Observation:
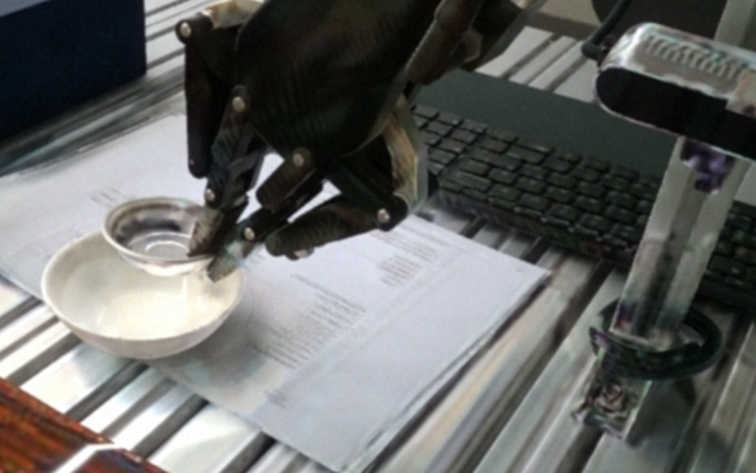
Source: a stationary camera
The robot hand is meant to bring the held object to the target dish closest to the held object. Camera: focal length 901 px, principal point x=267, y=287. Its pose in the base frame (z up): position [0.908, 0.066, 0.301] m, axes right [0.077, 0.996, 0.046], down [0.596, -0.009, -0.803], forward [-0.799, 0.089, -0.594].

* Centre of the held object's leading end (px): x=167, y=253
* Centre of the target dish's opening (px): x=143, y=277
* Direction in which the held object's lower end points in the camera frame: [-0.11, 0.84, 0.53]
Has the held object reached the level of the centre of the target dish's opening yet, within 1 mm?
No
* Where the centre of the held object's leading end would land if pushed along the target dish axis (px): x=168, y=277
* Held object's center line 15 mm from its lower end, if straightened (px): x=166, y=228
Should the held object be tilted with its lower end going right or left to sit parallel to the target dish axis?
Right
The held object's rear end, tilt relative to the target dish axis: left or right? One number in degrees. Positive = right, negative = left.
+4
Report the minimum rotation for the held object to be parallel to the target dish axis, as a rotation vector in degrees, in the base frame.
[4, 4, 0]
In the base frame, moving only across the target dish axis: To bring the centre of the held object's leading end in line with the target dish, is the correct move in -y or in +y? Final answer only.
-y
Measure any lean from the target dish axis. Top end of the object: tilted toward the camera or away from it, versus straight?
Away
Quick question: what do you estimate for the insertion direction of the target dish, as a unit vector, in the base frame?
[0.00, 0.00, -1.00]
